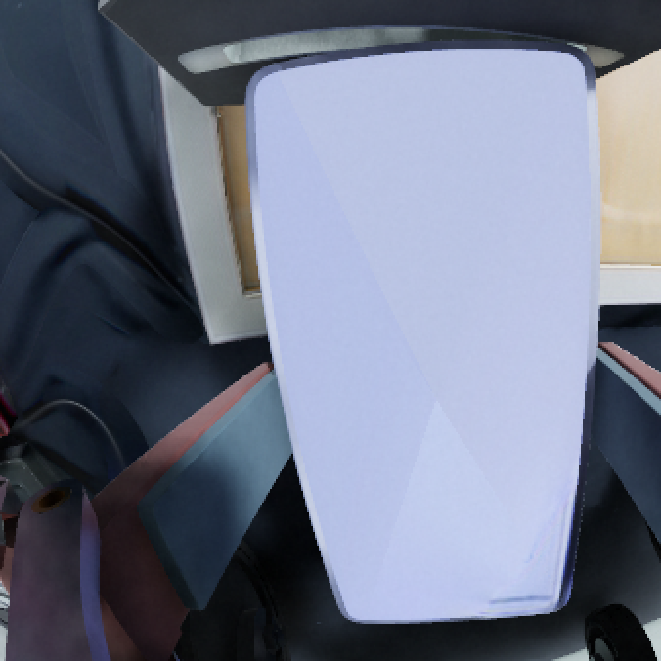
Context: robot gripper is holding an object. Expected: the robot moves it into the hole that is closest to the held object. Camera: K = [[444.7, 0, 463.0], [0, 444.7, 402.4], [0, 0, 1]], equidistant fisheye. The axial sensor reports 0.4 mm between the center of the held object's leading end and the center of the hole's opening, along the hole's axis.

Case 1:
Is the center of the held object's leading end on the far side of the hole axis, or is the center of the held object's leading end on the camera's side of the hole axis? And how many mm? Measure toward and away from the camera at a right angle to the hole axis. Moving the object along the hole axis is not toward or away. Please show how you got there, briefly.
Leading end at (416, 46), hole at (412, 38)
Gap along the axis ≈ 0.4 mm
Pushed straight in, it lands at (416, 45)
Its miss has a component of 7.6 px away from the camera
Scale that way ≈ 1.9 px/mm
Offset = 7.6 / 1.9 = 4.0 mm
Answer: 4.0 mm to the far side

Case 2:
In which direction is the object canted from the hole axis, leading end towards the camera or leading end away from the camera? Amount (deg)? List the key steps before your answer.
If it were straight, the object would be seen about 66° from end-on
It's seen about 68° from end-on
Its back end leans 68 - 66 = 2° away from the camera, so its leading end points towards the camera
Answer: 2° towards

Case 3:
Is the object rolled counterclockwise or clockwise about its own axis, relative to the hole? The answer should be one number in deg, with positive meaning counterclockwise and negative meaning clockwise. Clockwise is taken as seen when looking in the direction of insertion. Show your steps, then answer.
Across its leading end, its midline runs from (259, 71) to (579, 49)
Matched to the hole, that would run from (249, 61) to (567, 59)
So it's rolled about 12° counterclockwise
Answer: 12
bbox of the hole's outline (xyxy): [221, 46, 590, 63]
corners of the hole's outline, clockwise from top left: (221, 46), (590, 47), (570, 60), (232, 63)
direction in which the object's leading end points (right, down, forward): [-0.04, -0.91, -0.40]
